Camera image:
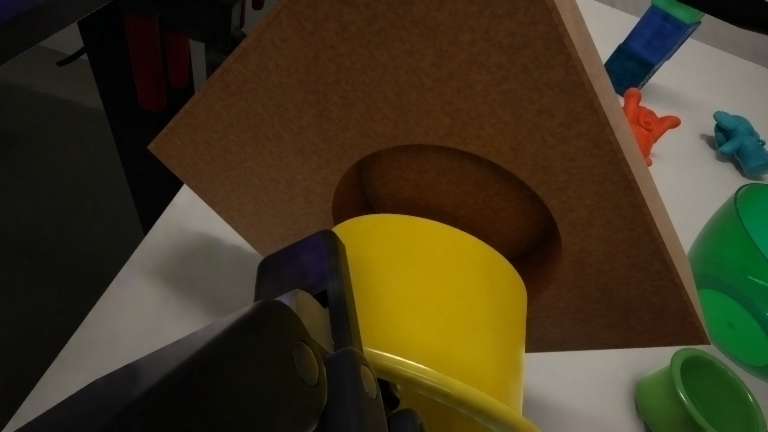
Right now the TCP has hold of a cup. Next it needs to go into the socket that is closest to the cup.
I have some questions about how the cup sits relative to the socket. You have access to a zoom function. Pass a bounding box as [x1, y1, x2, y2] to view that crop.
[230, 2, 660, 432]
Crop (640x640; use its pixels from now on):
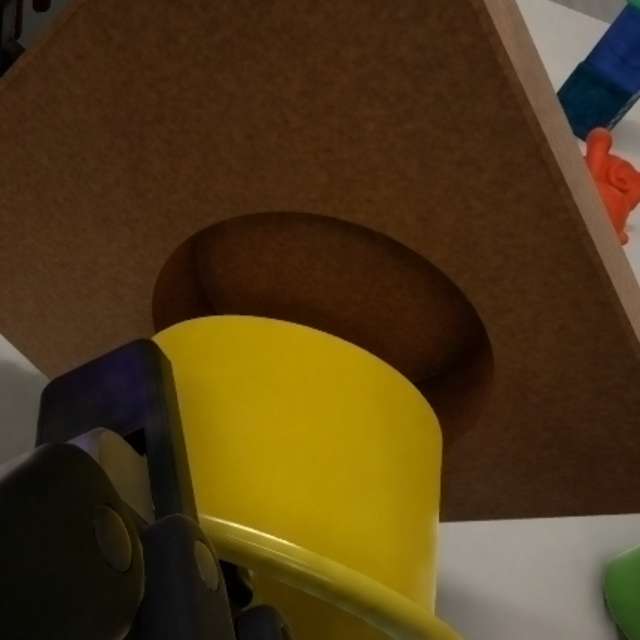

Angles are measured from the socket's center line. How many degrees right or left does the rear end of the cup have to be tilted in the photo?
4° left.

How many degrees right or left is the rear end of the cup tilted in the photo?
4° right.

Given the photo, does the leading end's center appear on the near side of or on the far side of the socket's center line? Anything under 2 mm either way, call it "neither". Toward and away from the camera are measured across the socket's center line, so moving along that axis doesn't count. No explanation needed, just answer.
far side

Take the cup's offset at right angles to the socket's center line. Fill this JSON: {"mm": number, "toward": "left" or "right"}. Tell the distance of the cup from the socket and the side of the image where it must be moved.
{"mm": 1.4, "toward": "right"}

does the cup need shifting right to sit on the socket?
yes

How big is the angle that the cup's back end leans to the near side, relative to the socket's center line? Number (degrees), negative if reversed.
-7

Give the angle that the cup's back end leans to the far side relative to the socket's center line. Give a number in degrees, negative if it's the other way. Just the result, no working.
7

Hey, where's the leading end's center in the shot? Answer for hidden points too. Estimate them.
x=282, y=409

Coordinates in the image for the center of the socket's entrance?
x=306, y=360

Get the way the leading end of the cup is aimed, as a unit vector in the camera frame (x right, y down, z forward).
[0.30, -0.74, 0.60]

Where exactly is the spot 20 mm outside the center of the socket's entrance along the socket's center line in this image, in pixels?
x=281, y=429

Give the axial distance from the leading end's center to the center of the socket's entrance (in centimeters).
0.74 cm

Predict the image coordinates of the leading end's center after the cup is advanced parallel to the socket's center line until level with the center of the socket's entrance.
x=290, y=386
